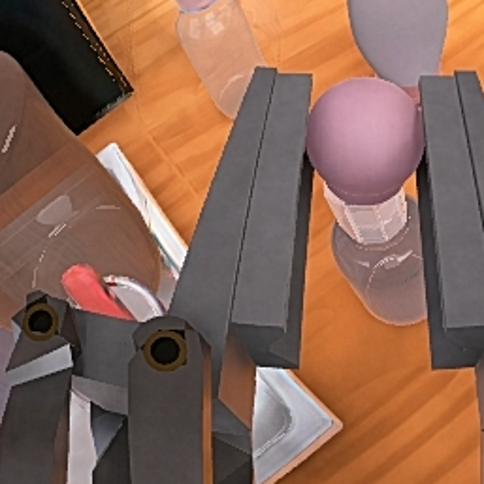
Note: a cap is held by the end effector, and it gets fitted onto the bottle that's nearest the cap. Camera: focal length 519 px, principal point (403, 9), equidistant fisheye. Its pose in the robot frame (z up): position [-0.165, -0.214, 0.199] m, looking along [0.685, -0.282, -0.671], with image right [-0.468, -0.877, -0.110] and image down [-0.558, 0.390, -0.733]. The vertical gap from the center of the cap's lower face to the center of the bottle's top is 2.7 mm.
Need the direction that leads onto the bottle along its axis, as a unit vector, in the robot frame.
[0.00, 0.00, -1.00]
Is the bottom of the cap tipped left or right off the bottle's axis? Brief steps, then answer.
Bottom at (364, 170)
20 mm back along its center line: (365, 115)
If it were straight, that would be at (347, 121)
The difference has a component of 18.3 px right
At about 4.98 px/mm, that's 18.3 / 4.98 = 3.7 mm
Its tail end leans asin(3.7 / 20) = 11° that way, so its bottom points left
Answer: Left
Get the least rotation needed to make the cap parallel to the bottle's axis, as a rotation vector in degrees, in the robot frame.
[-11, 1, 0]
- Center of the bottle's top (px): (359, 176)
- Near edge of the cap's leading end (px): (377, 205)
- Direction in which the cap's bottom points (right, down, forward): [-0.06, 0.78, 0.62]
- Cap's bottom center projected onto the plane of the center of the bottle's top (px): (366, 176)
